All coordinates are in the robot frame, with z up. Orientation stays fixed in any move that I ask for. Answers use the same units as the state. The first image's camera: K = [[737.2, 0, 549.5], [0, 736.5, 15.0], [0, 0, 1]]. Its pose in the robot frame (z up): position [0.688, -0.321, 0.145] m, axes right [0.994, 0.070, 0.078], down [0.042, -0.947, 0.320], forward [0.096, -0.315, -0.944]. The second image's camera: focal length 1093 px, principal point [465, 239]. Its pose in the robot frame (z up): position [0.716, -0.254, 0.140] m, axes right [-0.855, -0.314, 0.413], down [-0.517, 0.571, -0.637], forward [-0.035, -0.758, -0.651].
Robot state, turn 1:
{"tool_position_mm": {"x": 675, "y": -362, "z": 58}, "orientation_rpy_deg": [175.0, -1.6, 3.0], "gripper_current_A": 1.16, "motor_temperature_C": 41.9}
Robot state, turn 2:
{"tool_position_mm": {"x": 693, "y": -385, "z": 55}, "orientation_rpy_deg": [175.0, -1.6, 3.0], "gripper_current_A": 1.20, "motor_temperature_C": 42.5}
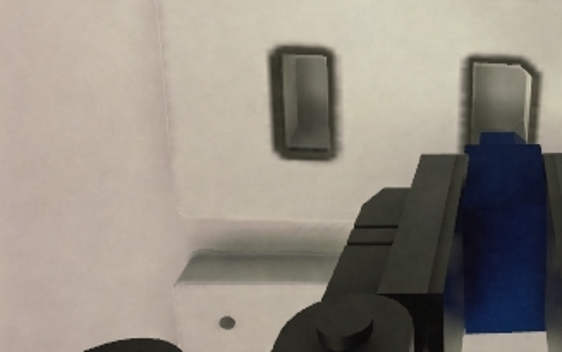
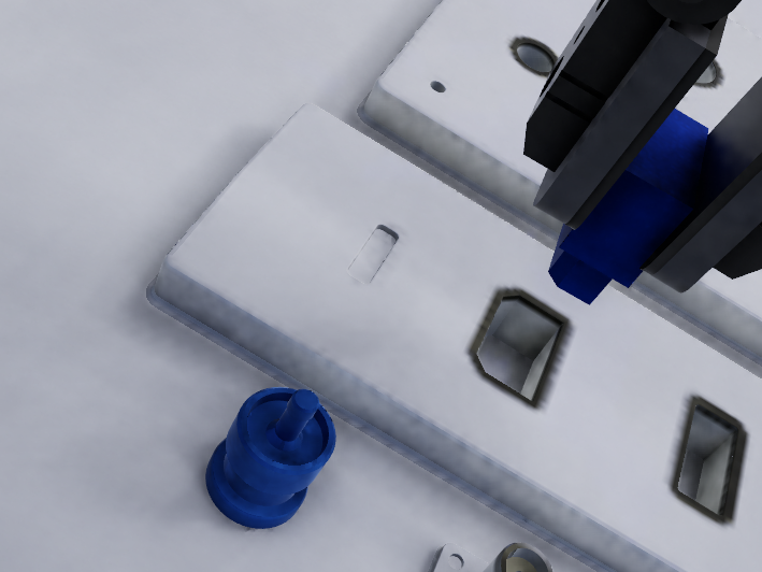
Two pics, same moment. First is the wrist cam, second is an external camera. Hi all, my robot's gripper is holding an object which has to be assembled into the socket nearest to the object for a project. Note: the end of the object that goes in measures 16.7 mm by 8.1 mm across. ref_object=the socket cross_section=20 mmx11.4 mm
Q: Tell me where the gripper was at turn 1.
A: {"x": 675, "y": -362, "z": 58}
